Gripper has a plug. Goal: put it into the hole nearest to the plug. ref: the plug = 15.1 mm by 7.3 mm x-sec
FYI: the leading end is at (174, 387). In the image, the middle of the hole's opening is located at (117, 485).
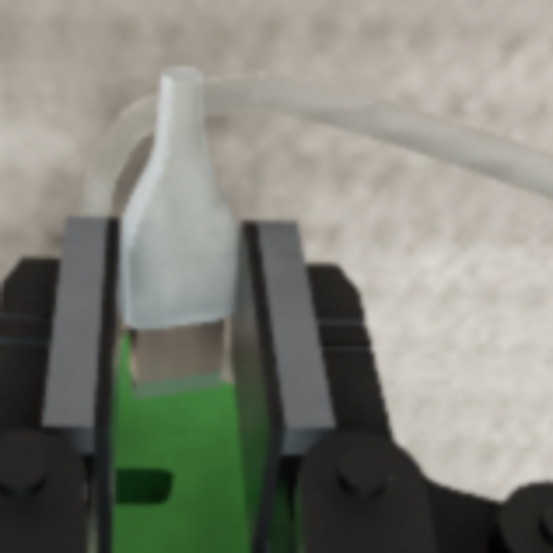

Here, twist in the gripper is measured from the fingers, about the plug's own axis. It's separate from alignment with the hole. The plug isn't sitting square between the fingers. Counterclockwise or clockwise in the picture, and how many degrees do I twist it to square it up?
Clockwise, 14°
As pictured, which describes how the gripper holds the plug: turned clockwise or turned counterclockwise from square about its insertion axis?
It's held turned counterclockwise from square.
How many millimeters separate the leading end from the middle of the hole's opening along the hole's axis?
14.8 mm
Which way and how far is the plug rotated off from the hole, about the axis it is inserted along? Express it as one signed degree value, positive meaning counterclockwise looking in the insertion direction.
+24°
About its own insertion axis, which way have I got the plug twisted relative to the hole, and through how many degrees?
Counterclockwise, through 24 degrees.
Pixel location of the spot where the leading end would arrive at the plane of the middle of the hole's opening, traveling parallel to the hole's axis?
(183, 471)
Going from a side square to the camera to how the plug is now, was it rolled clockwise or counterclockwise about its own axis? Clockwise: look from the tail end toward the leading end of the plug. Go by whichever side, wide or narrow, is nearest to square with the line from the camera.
counterclockwise
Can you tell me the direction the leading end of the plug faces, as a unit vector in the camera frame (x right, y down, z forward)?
[-0.05, 0.82, 0.57]
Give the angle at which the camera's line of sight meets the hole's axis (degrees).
51°
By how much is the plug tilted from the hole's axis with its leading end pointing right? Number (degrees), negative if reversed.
-6
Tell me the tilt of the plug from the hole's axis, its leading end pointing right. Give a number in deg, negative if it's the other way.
-6
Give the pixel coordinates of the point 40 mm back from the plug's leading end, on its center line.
(180, 106)
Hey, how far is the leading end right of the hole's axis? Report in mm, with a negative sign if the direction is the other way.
9.7
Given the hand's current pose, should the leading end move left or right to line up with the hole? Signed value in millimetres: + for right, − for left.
-9.7
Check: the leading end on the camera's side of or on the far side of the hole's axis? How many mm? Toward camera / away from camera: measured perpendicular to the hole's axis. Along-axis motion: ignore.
far side, 1.2 mm
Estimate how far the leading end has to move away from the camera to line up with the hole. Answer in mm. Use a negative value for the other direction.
-1.2
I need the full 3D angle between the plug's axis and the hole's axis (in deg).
6°
